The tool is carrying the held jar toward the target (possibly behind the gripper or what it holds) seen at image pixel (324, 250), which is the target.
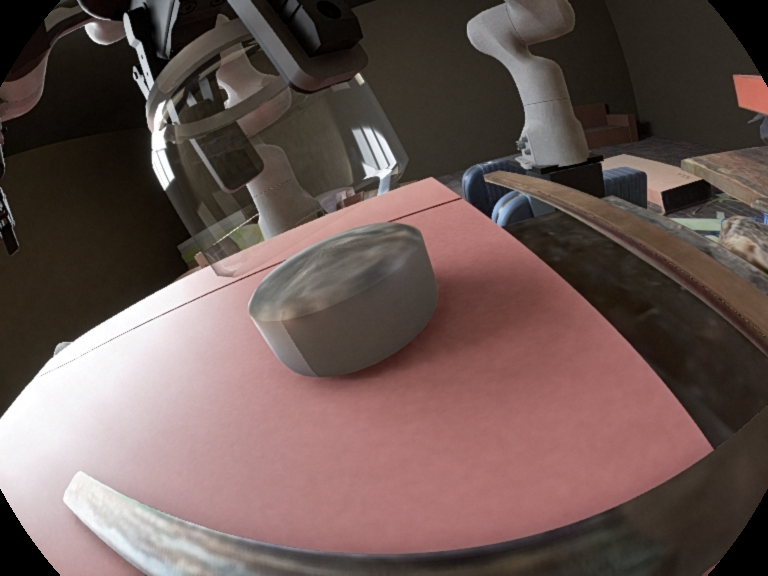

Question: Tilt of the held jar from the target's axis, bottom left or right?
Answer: right
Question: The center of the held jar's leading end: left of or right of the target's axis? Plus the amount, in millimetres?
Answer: right, 1.3 mm
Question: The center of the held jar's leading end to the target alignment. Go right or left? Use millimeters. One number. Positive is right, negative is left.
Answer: -1.3
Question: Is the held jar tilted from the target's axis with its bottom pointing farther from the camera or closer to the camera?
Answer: closer
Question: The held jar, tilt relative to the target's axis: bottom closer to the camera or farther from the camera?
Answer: closer
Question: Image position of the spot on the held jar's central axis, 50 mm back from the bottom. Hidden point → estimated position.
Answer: (246, 101)
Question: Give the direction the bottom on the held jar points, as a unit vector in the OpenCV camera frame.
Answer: [0.46, 0.80, 0.39]
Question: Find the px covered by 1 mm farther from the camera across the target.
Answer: 0.7
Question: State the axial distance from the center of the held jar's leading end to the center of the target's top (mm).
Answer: 11.9 mm
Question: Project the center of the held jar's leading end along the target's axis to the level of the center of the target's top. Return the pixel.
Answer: (328, 249)
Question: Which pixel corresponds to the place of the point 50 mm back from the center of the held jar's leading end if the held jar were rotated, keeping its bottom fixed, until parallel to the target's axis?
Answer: (260, 91)
